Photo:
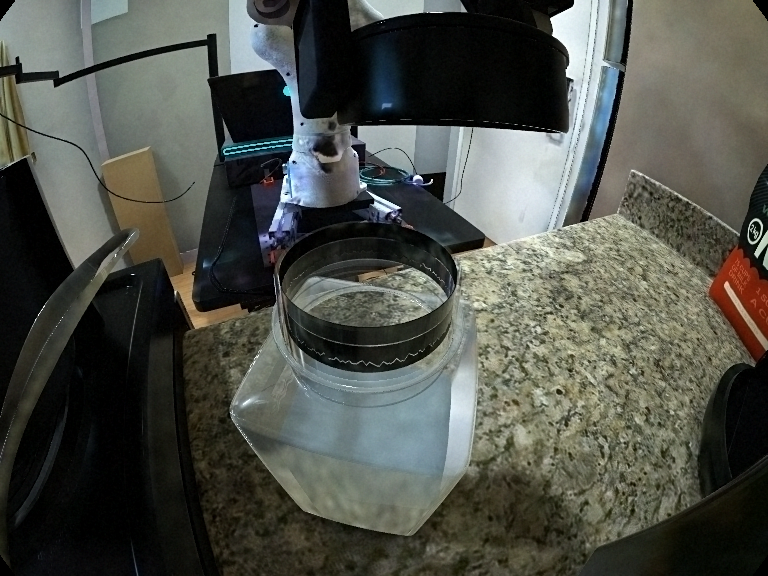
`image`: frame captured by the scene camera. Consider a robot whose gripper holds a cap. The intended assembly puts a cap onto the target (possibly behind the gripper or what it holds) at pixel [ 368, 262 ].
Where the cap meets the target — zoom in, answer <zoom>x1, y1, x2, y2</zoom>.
<zoom>140, 0, 600, 460</zoom>
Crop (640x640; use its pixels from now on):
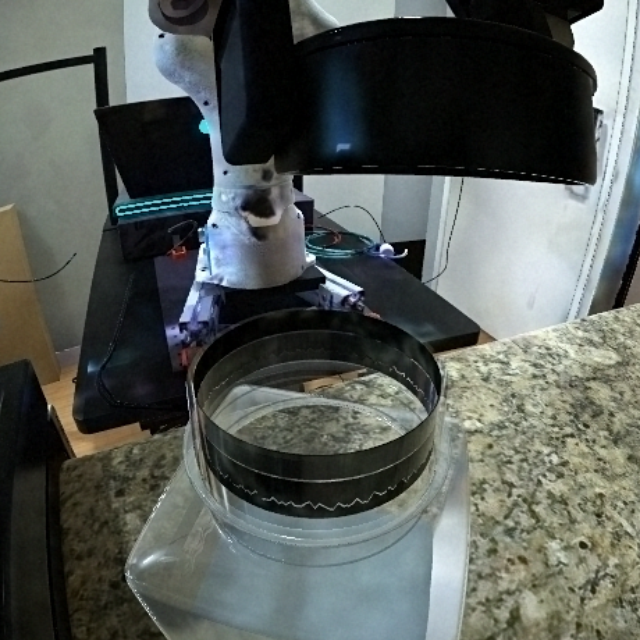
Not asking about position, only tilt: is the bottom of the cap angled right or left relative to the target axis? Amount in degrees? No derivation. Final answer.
Right, 5 deg
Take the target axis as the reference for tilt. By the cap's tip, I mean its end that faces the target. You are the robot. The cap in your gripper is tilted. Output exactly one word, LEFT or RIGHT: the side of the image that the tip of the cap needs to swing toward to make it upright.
LEFT
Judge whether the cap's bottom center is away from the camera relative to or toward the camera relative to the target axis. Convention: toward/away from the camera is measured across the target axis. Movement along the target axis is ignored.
Away
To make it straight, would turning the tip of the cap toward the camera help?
No
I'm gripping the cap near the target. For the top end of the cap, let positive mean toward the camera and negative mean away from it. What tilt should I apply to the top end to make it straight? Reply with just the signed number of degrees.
11
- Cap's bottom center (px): (435, 172)
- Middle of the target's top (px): (317, 365)
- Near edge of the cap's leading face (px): (459, 167)
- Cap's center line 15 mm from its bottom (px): (434, 90)
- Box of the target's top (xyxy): [185, 306, 449, 461]
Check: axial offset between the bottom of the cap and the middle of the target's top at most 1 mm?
No
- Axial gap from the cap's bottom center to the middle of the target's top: 35 mm
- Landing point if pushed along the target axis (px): (414, 341)
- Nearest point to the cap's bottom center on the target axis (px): (320, 175)
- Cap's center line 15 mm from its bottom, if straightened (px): (443, 89)
